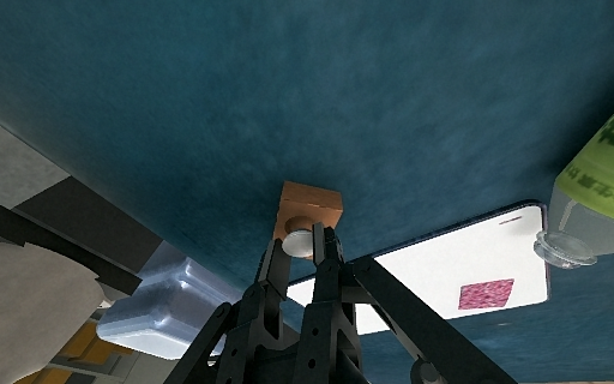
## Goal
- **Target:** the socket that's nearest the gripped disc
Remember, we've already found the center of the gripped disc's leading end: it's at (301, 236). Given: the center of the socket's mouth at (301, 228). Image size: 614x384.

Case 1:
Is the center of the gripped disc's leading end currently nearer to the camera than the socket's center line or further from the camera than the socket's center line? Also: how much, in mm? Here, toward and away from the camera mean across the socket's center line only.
8 mm nearer

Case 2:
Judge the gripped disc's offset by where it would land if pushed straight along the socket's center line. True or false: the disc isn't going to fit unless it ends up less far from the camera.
False
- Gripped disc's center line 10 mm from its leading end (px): (302, 247)
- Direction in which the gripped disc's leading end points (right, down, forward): [-0.08, -0.64, 0.76]
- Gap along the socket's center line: 15 mm
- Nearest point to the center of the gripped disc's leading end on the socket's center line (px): (300, 243)
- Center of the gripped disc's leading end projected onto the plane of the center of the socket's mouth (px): (302, 221)
